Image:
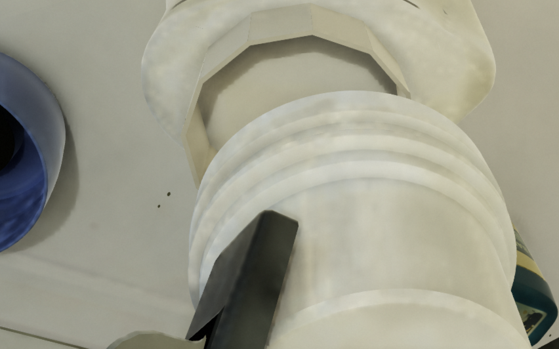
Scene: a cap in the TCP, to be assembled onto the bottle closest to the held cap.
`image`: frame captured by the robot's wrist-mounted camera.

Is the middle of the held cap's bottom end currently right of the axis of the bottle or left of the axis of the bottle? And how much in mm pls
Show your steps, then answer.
Leading end at (349, 219), bottle at (303, 140)
Gap along the axis ≈ 26.2 mm
Pushed straight on, it lands at (342, 166)
Its miss has a component of 37.0 px right
Scale that way ≈ 3.57 px/mm
Offset = 37.0 / 3.57 = 10.4 mm
Final answer: right, 10.4 mm

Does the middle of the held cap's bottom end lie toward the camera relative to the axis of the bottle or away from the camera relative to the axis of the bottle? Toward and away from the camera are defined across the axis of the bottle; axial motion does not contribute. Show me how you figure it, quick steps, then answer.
Leading end at (349, 219), bottle at (303, 140)
Gap along the axis ≈ 26.2 mm
Pushed straight on, it lands at (342, 166)
Its miss has a component of 29.6 px away from the camera
Scale that way ≈ 3.1 px/mm
Offset = 29.6 / 3.1 = 9.5 mm
Final answer: away

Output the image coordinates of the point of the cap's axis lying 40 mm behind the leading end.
(364, 334)

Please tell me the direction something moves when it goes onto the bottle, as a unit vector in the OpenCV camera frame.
[-0.15, -0.40, 0.91]

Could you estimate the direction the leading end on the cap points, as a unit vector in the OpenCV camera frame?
[-0.14, -0.39, 0.91]
